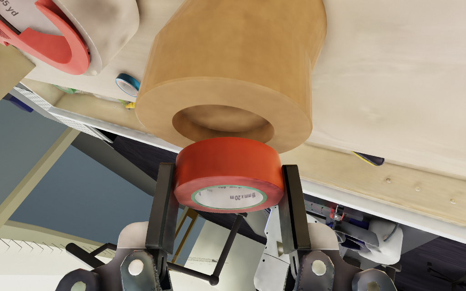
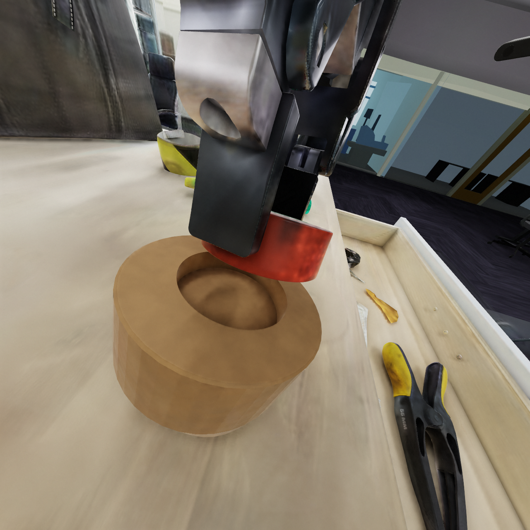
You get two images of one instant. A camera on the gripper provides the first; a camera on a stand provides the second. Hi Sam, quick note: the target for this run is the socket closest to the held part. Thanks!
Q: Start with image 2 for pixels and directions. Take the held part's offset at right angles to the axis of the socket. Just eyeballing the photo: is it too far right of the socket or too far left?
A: It's too far right.
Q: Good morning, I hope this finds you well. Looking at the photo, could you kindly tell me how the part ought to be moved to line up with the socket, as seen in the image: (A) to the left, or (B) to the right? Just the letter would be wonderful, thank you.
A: A
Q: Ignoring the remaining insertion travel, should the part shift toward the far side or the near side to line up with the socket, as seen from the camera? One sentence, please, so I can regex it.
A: It should shift toward the near side.
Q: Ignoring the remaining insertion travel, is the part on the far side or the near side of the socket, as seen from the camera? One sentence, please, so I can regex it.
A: It is on the far side.
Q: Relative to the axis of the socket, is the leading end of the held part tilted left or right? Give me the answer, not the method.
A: Right
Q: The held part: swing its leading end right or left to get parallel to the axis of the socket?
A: Left
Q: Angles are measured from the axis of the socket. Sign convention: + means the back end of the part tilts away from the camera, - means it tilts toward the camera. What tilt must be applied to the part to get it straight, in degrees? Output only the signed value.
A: -9
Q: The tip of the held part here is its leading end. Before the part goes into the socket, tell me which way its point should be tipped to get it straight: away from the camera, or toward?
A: Away
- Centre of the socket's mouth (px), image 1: x=223, y=130
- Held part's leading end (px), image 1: x=228, y=163
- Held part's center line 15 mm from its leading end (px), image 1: x=228, y=191
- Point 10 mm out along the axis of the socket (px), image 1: x=221, y=148
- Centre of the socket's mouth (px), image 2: x=238, y=281
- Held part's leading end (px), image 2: x=261, y=254
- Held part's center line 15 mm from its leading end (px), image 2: x=271, y=222
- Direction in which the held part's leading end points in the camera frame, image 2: [-0.30, 0.90, 0.31]
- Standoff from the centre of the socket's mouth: 17 mm
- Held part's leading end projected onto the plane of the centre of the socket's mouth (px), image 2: x=248, y=281
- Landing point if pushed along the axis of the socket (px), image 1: x=231, y=133
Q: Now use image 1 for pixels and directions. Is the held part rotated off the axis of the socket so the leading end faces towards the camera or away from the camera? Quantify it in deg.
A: Away, 10°
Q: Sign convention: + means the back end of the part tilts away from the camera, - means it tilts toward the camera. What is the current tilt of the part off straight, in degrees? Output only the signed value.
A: -10
